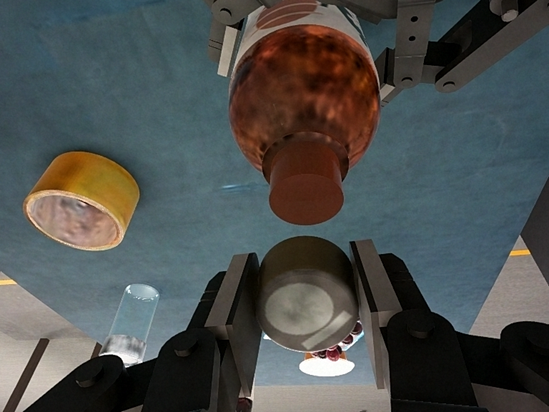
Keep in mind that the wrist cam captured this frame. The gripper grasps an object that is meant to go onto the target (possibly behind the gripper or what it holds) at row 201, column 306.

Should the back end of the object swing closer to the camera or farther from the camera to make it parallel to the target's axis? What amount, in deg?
farther, 25°
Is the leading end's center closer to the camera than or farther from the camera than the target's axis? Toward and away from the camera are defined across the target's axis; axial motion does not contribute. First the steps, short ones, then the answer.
Leading end at [305, 277], target at [306, 201]
Gap along the axis ≈ 20.5 mm
Pushed straight on, it lands at [304, 228]
Its miss has a component of 26.9 px farther from the camera
Scale that way ≈ 1.88 px/mm
Offset = 26.9 / 1.88 = 14.3 mm
Answer: farther
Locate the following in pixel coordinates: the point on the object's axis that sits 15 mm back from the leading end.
[306, 307]
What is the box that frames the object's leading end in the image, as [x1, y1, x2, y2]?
[258, 235, 353, 316]
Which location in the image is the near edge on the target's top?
[305, 173]
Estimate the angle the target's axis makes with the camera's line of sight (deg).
46°
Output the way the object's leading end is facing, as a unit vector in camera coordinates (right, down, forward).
[0.07, -0.37, 0.93]
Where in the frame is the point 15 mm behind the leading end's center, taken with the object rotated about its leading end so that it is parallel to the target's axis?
[307, 321]
